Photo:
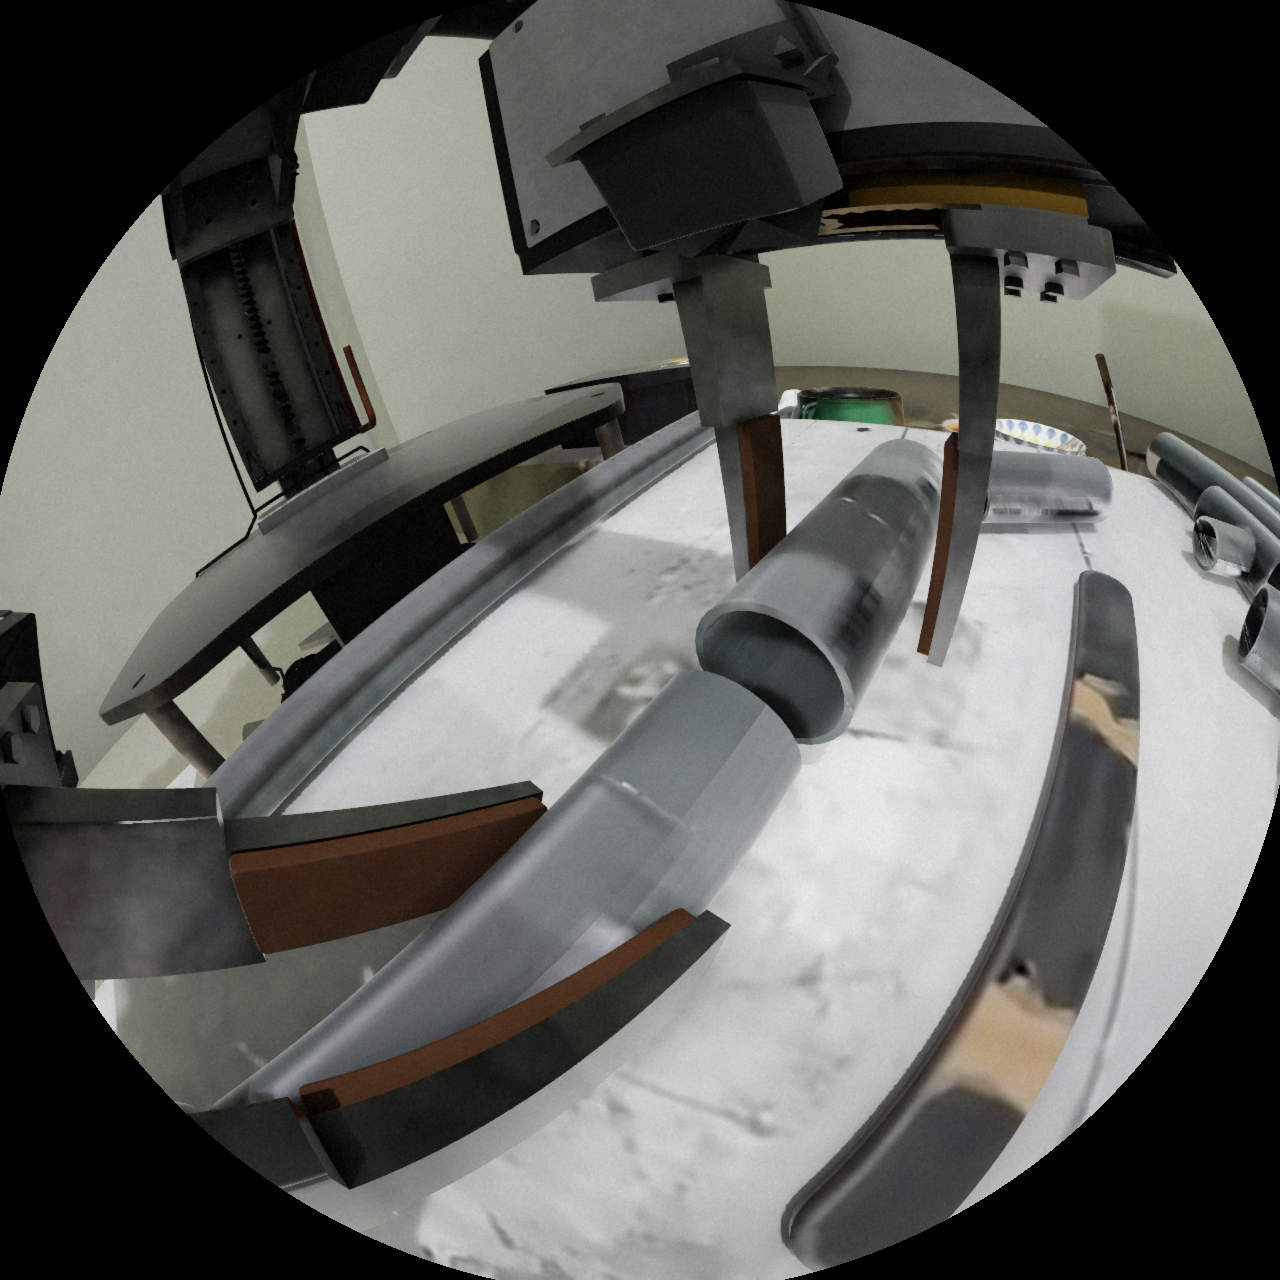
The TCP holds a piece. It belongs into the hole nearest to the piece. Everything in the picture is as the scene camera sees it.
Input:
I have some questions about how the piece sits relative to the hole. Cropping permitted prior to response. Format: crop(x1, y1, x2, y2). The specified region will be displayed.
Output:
crop(340, 460, 1020, 1140)
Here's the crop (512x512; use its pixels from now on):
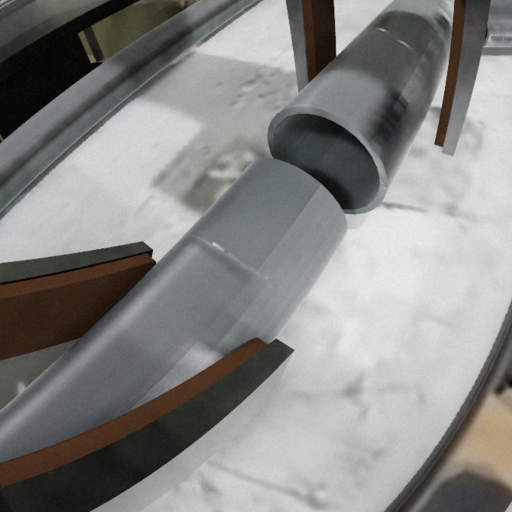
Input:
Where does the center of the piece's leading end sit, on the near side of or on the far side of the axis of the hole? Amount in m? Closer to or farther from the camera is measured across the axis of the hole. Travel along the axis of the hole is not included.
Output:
Far side, 0.0017 m
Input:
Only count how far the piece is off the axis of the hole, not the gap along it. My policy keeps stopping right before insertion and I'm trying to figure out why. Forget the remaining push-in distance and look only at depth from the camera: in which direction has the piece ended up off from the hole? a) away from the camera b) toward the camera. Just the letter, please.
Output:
a
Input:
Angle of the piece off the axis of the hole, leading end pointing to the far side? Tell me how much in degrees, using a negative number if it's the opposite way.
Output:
0
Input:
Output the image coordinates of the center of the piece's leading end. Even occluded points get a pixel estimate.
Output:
(294, 204)
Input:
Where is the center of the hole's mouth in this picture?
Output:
(324, 164)
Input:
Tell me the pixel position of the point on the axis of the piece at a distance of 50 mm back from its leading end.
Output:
(133, 382)
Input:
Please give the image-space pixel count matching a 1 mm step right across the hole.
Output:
4.2
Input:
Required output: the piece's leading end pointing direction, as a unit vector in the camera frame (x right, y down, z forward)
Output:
[0.64, -0.60, 0.48]
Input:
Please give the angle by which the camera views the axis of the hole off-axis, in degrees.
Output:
54°
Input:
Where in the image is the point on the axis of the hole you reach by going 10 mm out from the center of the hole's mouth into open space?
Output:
(301, 193)
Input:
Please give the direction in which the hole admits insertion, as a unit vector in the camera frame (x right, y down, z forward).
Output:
[0.65, -0.59, 0.48]
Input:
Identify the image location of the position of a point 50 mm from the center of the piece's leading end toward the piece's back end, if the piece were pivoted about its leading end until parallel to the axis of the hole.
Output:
(132, 381)
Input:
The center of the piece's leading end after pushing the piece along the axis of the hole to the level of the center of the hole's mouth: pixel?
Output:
(322, 168)
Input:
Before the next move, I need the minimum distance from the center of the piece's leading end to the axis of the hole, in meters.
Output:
0.0018 m
